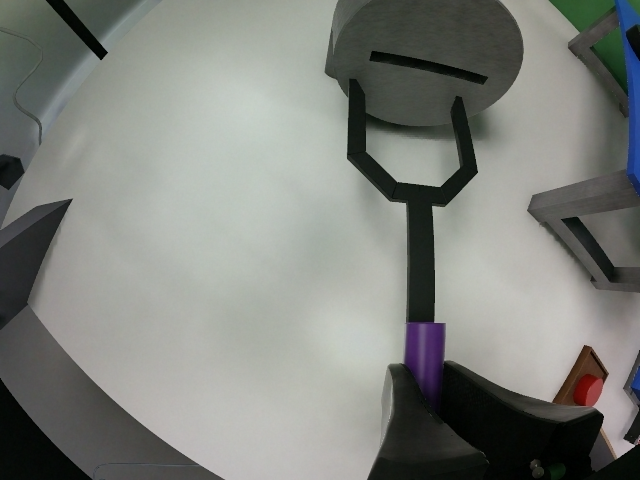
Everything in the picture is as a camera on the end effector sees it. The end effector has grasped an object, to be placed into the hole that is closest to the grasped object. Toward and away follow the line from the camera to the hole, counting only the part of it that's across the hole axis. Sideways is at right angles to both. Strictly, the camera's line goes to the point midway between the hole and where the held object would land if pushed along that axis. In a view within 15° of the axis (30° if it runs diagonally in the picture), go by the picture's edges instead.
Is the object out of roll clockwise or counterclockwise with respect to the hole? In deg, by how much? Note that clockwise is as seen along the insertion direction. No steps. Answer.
Counterclockwise, 3°
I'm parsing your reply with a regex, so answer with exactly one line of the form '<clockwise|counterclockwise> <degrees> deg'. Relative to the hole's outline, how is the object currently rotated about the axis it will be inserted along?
counterclockwise 3 deg
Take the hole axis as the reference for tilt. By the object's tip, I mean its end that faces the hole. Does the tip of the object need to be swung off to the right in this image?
No.
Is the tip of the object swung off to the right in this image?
Yes.
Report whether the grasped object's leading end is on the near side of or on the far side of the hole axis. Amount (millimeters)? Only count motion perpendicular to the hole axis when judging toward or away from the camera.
Far side, 9 mm
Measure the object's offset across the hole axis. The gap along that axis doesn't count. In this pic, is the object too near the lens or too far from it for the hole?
Too far
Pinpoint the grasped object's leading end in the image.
[407, 88]
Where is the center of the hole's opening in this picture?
[432, 67]
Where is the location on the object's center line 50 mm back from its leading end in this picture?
[415, 157]
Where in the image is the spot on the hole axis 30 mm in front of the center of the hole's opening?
[444, 104]
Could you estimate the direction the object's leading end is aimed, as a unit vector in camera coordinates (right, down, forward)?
[0.07, -0.96, 0.27]
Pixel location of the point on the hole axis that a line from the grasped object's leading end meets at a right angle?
[434, 71]
